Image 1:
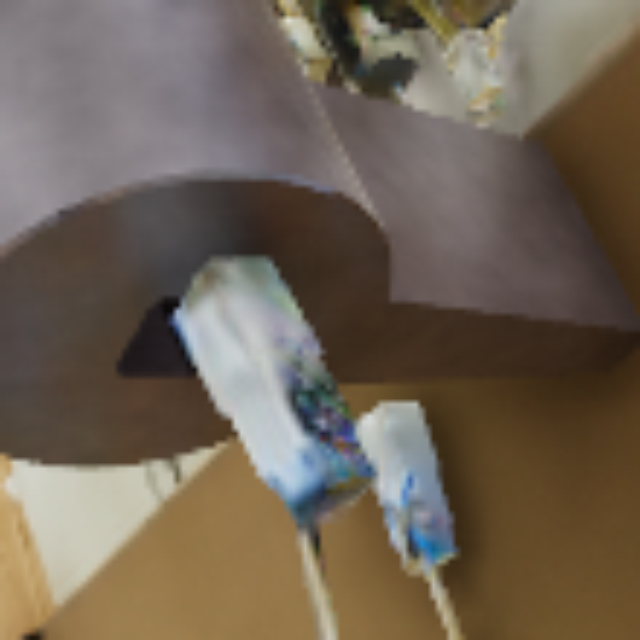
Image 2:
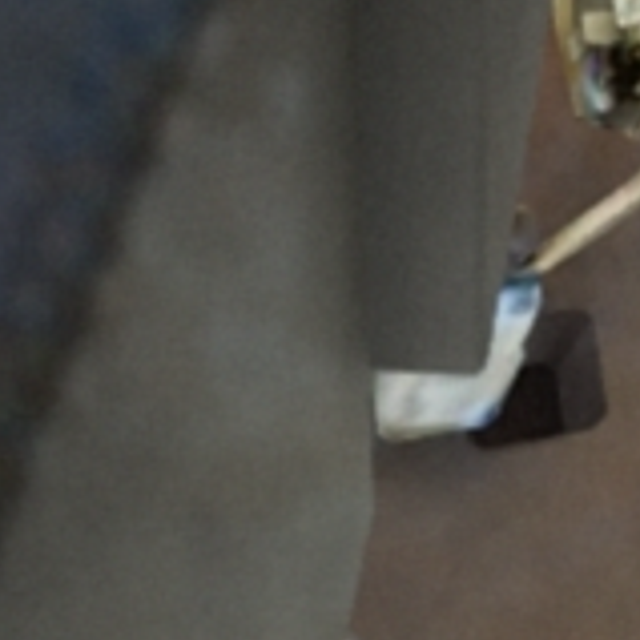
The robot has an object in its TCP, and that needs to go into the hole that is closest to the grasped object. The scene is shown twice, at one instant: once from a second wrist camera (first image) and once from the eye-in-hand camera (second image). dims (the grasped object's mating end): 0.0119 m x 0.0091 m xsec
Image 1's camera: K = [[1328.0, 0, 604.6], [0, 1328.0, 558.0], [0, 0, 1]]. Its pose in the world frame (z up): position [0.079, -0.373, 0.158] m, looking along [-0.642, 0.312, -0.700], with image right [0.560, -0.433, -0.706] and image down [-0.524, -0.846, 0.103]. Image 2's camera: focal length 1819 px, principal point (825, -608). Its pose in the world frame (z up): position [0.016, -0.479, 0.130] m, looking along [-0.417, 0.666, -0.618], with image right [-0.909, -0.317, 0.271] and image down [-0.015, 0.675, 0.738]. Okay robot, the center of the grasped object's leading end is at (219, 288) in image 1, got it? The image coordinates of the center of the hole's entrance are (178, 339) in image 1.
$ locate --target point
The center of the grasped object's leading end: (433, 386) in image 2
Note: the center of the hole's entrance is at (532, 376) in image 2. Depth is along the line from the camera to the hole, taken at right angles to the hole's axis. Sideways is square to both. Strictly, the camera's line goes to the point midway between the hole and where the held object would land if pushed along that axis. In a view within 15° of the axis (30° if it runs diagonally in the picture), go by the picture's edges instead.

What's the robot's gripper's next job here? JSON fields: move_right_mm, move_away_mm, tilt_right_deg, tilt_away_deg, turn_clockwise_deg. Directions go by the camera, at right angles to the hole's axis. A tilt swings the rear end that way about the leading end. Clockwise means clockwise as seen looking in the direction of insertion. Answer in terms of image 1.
{"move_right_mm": -6.4, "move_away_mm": 7.7, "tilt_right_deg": -5, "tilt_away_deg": -2, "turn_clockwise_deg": 1}
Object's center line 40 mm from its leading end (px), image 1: (387, 580)
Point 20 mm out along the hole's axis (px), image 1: (237, 481)
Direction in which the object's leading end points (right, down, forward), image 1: [-0.51, -0.82, 0.26]
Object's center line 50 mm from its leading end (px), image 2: (515, 134)
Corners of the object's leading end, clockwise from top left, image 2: (368, 350), (484, 328), (498, 423), (378, 448)
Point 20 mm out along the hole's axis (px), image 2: (577, 309)
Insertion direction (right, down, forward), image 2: [-0.32, 0.67, 0.67]
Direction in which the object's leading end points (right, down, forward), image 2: [-0.27, 0.74, 0.61]
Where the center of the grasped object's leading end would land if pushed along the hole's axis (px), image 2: (432, 388)
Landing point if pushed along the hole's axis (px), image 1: (217, 284)
